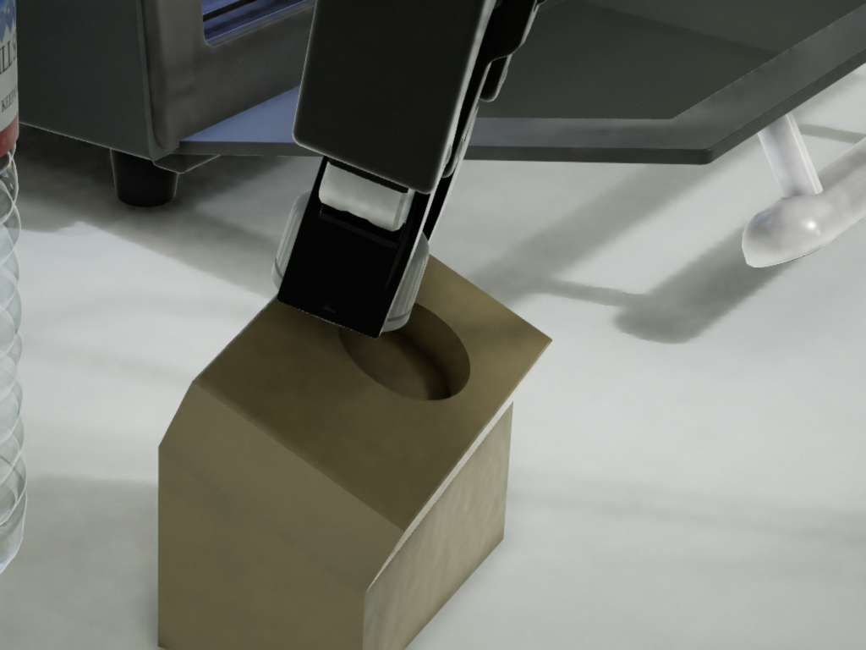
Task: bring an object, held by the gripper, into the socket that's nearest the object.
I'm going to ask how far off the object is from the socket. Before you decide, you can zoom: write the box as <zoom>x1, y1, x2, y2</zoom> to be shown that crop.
<zoom>70, 100, 570, 600</zoom>
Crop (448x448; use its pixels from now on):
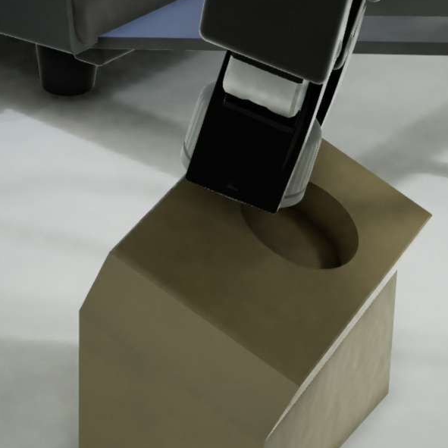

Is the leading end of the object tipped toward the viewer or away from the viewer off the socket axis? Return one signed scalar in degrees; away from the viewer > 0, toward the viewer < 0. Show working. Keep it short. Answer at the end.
Leading end at (242, 173)
10 mm back along its center line: (255, 135)
If it were straight, that would be at (259, 143)
The difference has a component of 6.3 px away from the viewer
At about 2.86 px/mm, that's 6.3 / 2.86 = 2.2 mm
Its back end leans asin(2.2 / 10) = 13° that way, so its leading end points toward the viewer
Answer: -13

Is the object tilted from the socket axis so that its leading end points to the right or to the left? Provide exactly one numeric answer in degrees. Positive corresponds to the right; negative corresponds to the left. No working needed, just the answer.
9

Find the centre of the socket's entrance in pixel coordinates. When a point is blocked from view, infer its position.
(299, 220)

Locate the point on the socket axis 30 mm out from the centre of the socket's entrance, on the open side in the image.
(351, 131)

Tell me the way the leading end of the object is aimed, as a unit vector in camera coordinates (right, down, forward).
[-0.31, 0.83, 0.46]

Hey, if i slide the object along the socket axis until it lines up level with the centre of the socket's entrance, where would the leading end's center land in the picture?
(228, 198)

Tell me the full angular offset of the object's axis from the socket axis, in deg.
16
